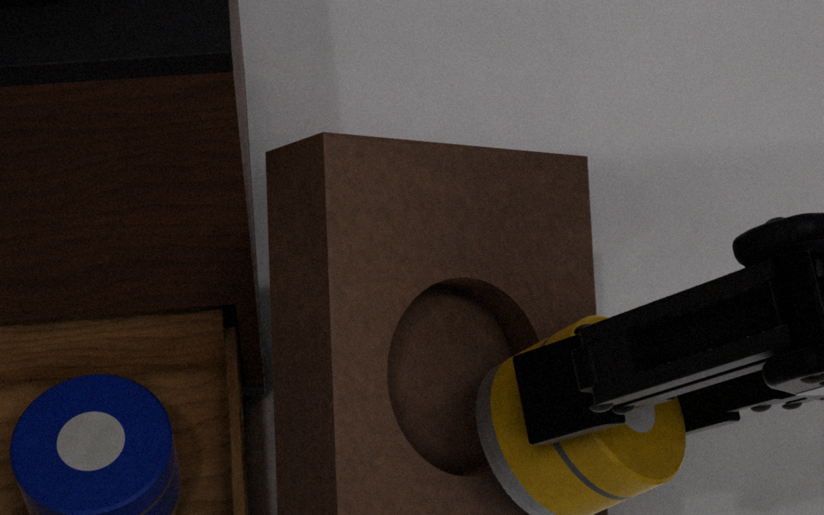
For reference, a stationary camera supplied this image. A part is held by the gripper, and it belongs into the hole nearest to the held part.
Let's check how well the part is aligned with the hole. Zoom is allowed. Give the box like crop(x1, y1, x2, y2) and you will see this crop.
crop(290, 65, 740, 515)
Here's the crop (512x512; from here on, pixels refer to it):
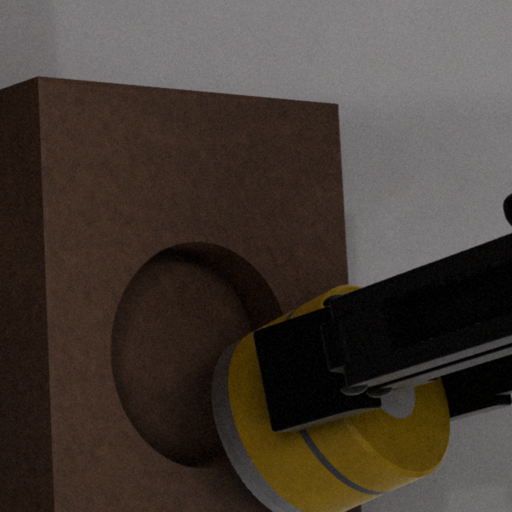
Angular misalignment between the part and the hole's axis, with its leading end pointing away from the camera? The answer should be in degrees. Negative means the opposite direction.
-14
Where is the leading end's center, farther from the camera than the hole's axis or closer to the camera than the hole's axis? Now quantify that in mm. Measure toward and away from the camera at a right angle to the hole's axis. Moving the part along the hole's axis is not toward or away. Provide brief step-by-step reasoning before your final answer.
Leading end at x=278, y=430, hole at x=204, y=354
Gap along the axis ≈ 8.3 mm
Pushed straight in, it lands at x=251, y=431
Its miss has a component of 42.3 px farther from the camera
Scale that way ≈ 4.03 px/mm
Offset = 42.3 / 4.03 = 10.5 mm
Answer: Farther, 10.5 mm
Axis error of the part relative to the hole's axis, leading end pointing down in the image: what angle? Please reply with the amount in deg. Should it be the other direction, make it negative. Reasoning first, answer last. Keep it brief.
Leading end at x=278, y=430
10 mm back along its center line: x=317, y=411
If it were straight, that would be at x=312, y=429
The difference has a component of 17.3 px up in the image
At about 5.35 px/mm, that's 17.3 / 5.35 = 3.2 mm
Its tail end leans asin(3.2 / 10) = 19° that way, so its leading end points down in the image
Answer: 19
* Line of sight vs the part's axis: 55 degrees
